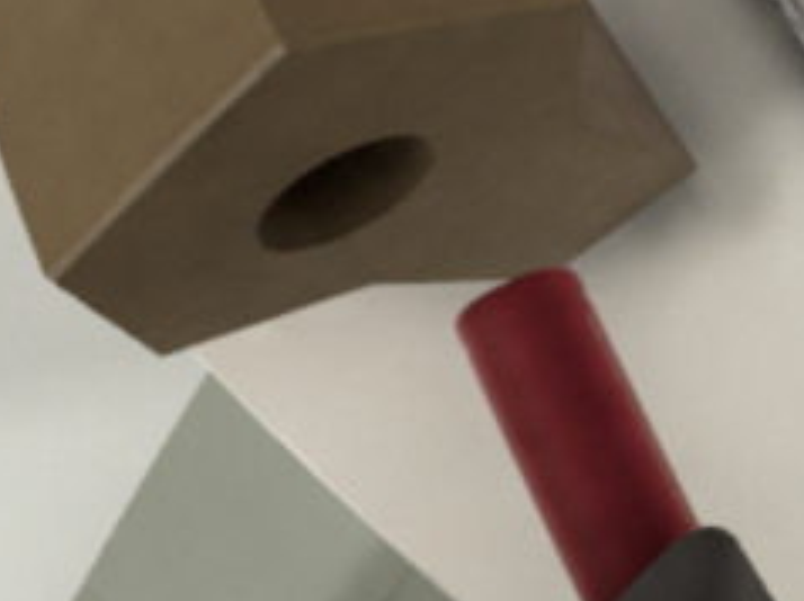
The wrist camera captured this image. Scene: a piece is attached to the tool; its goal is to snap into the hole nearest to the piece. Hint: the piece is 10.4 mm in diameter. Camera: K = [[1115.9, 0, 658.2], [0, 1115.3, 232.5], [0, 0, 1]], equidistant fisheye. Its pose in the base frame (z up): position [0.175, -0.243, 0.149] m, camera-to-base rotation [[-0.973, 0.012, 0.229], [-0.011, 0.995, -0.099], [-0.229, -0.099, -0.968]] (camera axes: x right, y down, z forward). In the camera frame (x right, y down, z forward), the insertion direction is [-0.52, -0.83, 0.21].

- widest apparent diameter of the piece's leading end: 136 px
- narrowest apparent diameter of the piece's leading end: 33 px
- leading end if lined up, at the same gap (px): (424, 337)
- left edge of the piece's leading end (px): (448, 320)

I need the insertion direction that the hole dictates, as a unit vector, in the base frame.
[0.55, -0.84, 0.00]
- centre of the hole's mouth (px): (347, 196)

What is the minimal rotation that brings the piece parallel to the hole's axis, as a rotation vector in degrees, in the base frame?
[-2, -1, 6]
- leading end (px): (512, 291)

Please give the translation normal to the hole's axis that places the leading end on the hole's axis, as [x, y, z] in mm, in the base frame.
[5.4, 3.5, 3.8]

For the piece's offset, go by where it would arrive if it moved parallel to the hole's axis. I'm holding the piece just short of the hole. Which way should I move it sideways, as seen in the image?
Left.

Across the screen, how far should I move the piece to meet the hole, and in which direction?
7 mm to the left

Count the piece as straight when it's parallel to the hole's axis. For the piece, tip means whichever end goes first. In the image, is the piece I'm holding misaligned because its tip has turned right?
Yes

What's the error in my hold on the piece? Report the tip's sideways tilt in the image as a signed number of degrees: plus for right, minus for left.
6°

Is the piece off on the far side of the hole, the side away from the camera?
Yes

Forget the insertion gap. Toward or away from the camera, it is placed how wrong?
Too far away from the camera
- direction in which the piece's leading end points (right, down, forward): [-0.43, -0.87, 0.22]
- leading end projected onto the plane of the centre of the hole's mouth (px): (433, 155)
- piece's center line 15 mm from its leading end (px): (598, 474)
